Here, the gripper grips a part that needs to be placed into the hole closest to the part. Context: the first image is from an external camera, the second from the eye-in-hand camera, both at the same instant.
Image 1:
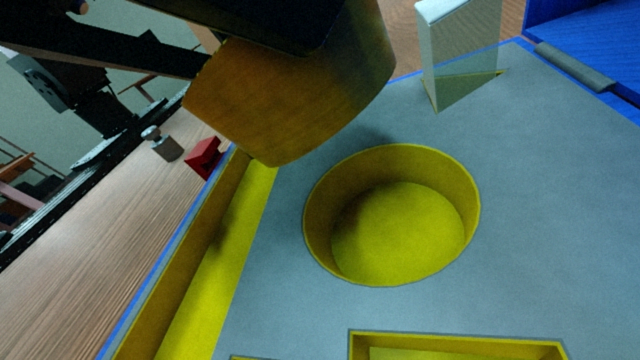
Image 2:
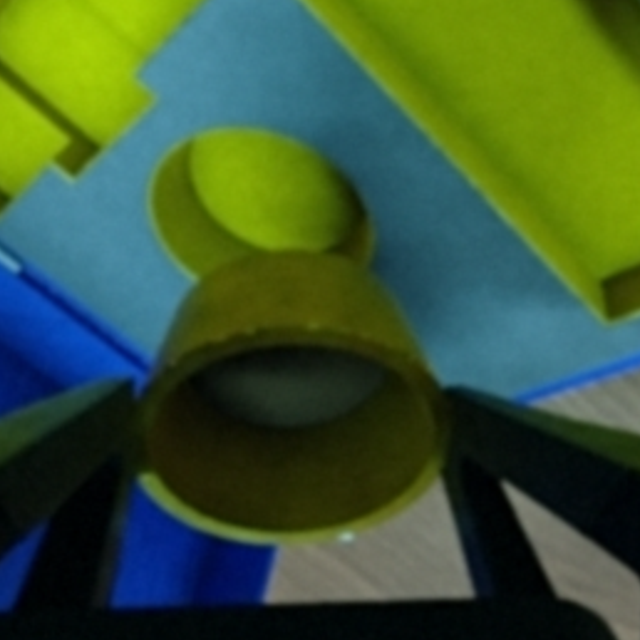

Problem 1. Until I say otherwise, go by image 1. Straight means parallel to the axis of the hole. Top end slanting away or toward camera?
away
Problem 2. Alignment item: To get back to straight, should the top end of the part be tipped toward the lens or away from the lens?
The top end should be tipped 11° toward the lens.
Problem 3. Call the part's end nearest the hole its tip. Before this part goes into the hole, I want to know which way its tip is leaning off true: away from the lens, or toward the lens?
Toward the lens
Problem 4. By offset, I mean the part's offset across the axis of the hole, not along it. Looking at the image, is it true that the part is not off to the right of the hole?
Yes
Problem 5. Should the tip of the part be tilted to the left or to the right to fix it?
The tip should be tilted to the left.
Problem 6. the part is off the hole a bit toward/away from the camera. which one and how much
away, 15.1 mm
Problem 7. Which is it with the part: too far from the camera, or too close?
Too far from the camera, 15.1 mm.
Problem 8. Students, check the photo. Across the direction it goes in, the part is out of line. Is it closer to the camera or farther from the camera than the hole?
Farther
